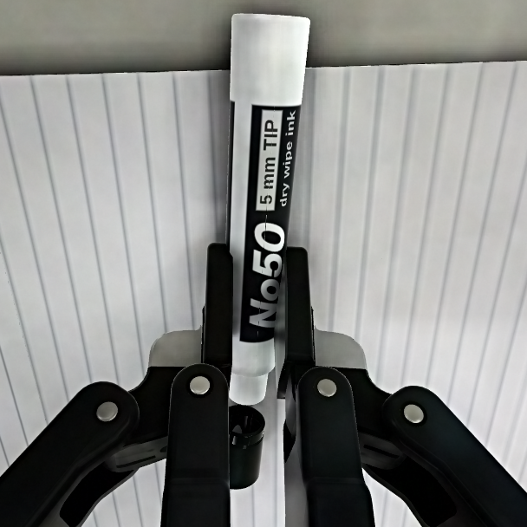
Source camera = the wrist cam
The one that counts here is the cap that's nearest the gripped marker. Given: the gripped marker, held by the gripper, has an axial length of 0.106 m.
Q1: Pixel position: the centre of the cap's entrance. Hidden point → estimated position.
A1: (242, 419)

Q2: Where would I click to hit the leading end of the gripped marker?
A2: (246, 392)

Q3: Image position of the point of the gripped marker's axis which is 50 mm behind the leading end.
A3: (255, 247)

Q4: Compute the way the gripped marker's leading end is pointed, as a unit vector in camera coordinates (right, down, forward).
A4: [-0.05, 0.89, 0.45]

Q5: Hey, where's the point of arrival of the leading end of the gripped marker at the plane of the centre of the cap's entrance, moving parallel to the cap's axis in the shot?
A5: (242, 418)

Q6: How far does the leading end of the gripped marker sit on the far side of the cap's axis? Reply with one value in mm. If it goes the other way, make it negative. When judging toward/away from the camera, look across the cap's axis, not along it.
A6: 0.4

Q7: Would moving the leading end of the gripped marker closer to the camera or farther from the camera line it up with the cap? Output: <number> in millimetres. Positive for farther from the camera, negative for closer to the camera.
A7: -0.4

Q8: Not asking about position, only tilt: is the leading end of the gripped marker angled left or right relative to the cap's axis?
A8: Right
